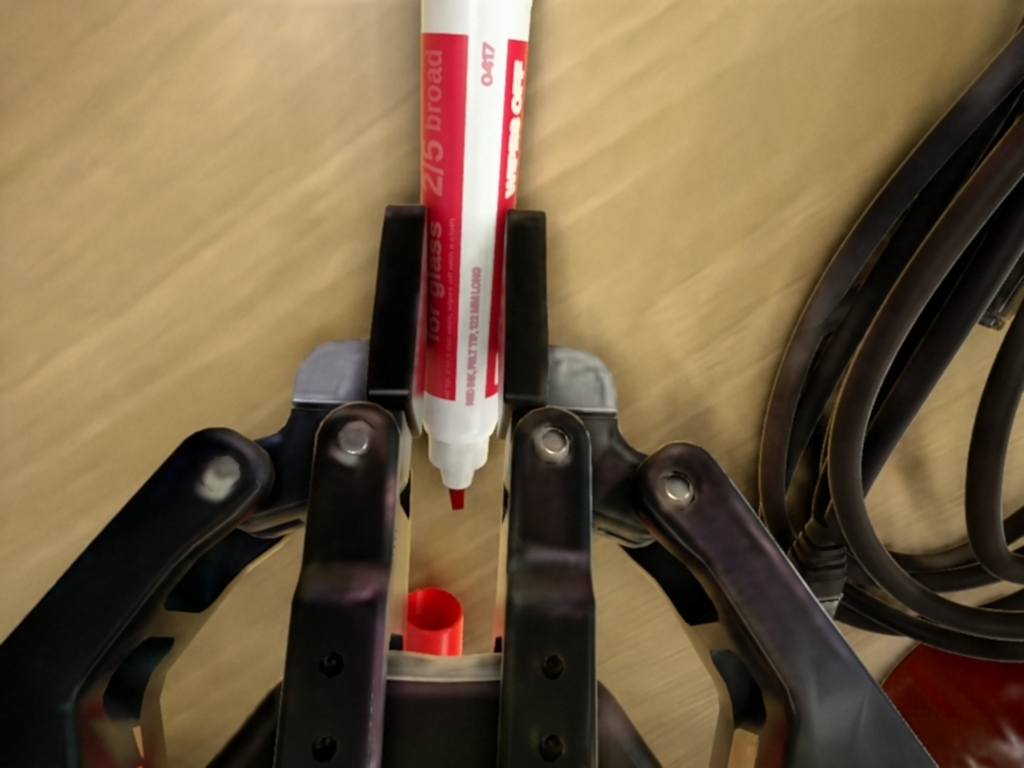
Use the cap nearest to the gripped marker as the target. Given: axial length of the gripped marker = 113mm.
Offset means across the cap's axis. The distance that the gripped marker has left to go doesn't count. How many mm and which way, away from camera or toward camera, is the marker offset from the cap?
1 mm away from the camera.
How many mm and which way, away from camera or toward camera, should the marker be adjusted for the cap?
1 mm toward the camera.
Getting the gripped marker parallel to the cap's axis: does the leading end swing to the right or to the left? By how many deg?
Left, 4°
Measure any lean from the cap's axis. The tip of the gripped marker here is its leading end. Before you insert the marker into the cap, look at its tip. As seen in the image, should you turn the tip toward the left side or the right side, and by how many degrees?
The left side, 4 degrees
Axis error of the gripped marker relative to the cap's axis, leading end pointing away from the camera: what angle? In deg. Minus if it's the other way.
1
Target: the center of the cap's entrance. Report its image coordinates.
(431, 609)
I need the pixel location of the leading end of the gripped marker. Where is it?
(456, 506)
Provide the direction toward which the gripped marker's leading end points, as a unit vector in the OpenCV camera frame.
[-0.07, 0.90, 0.43]
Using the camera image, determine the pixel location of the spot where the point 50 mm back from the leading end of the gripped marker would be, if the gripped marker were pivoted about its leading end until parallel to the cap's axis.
(481, 297)
